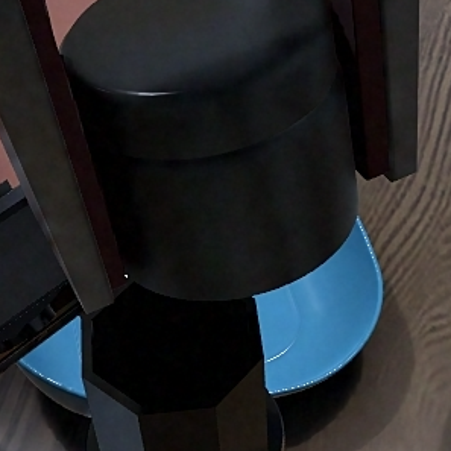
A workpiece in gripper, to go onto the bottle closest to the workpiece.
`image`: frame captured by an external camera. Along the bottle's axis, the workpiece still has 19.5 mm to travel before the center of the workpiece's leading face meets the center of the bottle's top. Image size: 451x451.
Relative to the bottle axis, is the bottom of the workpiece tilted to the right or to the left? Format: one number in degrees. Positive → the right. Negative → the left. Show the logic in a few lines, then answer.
Bottom at (232, 212)
20 mm back along its center line: (201, 74)
If it were straight, that would be at (224, 86)
The difference has a component of 20.3 px to the left
At about 9.04 px/mm, that's 20.3 / 9.04 = 2.2 mm
Its top leans asin(2.2 / 20) = 6° that way, so its bottom points to the right
Answer: 6
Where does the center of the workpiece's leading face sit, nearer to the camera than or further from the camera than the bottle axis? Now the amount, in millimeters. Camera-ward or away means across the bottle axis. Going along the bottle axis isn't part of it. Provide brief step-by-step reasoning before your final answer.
Bottom at (232, 212), bottle at (170, 336)
Gap along the axis ≈ 19.5 mm
Pushed straight on, it lands at (238, 312)
Its miss has a component of 17.6 px further from the camera
Scale that way ≈ 5.84 px/mm
Offset = 17.6 / 5.84 = 3.0 mm
Answer: further, 3.0 mm
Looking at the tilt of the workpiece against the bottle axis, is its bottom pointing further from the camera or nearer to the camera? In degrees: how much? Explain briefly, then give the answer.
If it were straight, the workpiece would be seen about 44° from end-on
It's seen about 52° from end-on
Its top leans 52 - 44 = 8° further from the camera, so its bottom points nearer to the camera
Answer: nearer, 8 degrees
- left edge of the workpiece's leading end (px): (108, 236)
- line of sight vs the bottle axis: 38 degrees
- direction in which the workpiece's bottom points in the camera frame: [0.17, 0.76, 0.63]
